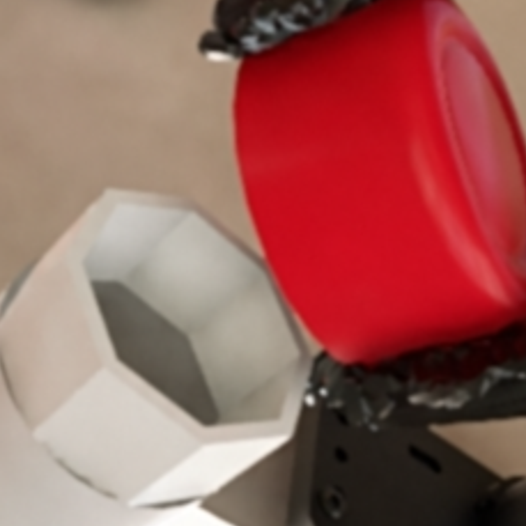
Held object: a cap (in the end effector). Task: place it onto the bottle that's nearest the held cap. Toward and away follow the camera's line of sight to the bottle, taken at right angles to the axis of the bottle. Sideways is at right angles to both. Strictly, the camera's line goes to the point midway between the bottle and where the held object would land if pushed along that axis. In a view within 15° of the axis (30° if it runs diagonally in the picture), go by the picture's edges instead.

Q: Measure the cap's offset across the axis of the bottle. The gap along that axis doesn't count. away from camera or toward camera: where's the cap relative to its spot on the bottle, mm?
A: away from camera, 13 mm
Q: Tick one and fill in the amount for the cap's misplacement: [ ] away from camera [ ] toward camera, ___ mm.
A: Away from camera, 13 mm
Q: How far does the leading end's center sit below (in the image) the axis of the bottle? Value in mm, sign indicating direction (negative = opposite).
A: 0
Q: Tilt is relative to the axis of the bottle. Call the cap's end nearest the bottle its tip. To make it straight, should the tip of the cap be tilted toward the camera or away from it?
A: The tip should be tilted 5° away from the camera.
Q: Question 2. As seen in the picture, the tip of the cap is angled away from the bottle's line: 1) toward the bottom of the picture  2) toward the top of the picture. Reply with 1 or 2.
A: 2
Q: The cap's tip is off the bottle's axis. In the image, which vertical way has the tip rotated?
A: Up
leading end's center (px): (328, 197)
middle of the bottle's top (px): (197, 311)
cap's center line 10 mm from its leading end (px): (438, 162)
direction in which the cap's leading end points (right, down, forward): [-0.90, 0.24, 0.36]
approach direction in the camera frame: [-0.70, 0.50, 0.51]
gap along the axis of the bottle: 8 mm
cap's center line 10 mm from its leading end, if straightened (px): (413, 126)
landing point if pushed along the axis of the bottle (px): (264, 252)
